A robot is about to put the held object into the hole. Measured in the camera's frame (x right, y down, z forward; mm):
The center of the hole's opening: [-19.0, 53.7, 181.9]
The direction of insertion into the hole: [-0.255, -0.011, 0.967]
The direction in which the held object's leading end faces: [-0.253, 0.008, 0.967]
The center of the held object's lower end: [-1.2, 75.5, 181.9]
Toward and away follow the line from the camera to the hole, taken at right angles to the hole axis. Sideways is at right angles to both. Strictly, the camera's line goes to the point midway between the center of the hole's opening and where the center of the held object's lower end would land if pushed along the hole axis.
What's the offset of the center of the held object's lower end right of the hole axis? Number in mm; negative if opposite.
+4.6
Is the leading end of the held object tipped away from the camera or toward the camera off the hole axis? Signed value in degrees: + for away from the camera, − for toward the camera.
+1
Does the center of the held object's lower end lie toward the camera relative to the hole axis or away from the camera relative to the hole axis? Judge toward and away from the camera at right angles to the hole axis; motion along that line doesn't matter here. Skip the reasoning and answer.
Away
